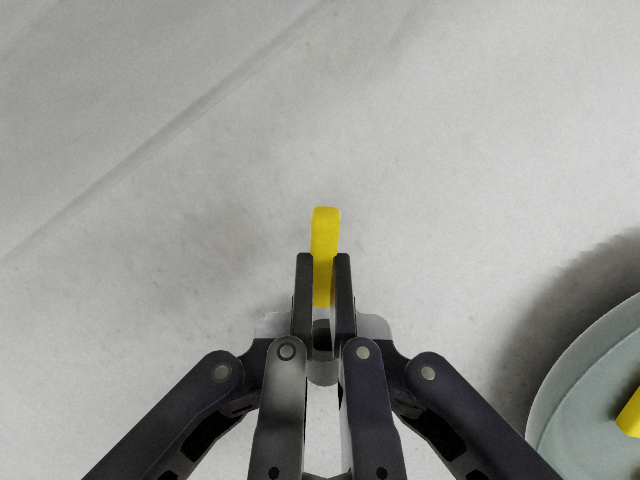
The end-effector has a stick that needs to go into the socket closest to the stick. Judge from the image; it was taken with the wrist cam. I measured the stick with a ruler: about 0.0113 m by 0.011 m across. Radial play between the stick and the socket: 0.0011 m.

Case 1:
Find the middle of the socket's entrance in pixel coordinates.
x=325, y=339
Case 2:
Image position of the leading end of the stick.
x=321, y=300
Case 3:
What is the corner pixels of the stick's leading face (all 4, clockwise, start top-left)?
x=311, y=290, x=332, y=292, x=331, y=309, x=309, y=308
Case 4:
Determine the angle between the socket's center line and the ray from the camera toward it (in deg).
31.4
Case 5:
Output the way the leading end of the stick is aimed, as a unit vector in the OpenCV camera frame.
[-0.03, 0.74, 0.67]
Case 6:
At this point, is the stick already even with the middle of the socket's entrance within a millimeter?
No
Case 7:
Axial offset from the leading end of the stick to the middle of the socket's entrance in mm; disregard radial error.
29 mm
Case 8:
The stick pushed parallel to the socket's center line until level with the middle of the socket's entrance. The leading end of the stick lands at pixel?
x=320, y=333
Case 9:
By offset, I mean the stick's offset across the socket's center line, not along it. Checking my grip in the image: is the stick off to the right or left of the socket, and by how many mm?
Left, 3 mm
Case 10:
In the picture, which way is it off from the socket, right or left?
left
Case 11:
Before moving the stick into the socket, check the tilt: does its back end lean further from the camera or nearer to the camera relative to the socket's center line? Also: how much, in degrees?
0.8° nearer
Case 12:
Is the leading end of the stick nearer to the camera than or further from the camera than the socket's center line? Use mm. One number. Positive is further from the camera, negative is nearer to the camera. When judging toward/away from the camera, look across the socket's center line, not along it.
3
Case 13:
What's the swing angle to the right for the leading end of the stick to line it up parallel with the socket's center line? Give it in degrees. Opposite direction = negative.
1.3
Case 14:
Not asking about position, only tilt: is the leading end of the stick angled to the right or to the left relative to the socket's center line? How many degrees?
1.3° left
